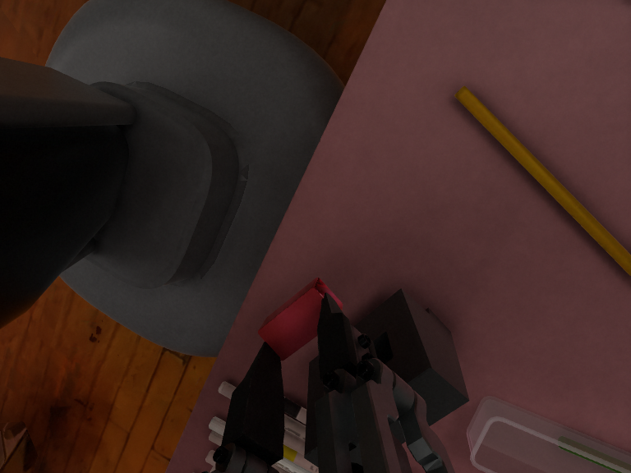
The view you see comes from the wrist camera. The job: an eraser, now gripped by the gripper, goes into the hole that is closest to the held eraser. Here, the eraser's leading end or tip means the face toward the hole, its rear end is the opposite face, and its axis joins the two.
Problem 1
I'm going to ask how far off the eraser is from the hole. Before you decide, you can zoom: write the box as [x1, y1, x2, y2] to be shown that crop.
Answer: [230, 250, 450, 470]
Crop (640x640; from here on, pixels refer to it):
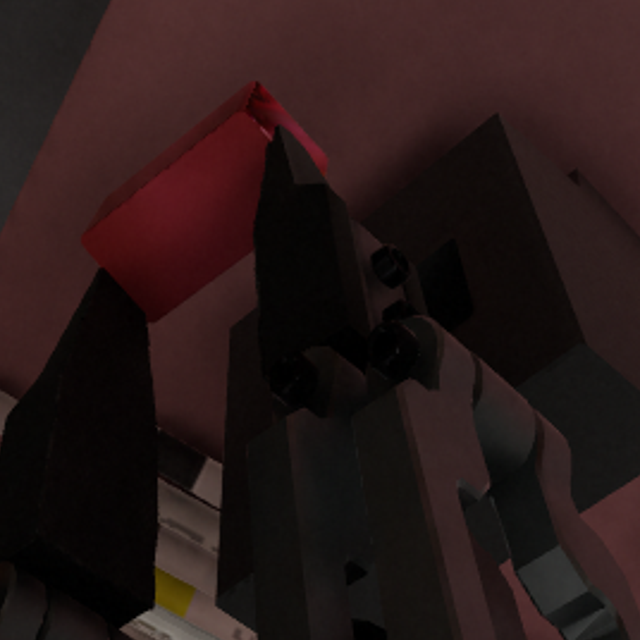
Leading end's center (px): (242, 243)
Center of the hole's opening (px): (373, 342)
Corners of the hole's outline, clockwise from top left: (287, 366), (454, 235), (474, 313), (288, 451)
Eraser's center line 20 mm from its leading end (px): (166, 159)
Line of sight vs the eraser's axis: 75°
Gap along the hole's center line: 3.4 cm
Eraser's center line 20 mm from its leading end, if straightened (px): (157, 175)
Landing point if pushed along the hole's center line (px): (377, 351)
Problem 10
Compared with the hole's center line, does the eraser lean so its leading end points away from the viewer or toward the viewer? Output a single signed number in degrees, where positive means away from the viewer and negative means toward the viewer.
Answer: -9
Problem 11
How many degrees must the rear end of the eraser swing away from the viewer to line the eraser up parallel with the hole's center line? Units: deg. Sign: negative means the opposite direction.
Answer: -9
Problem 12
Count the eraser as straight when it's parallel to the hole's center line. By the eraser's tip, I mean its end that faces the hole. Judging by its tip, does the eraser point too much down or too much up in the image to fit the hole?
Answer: down
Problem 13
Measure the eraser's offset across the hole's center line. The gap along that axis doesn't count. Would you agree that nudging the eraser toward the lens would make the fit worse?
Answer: Yes
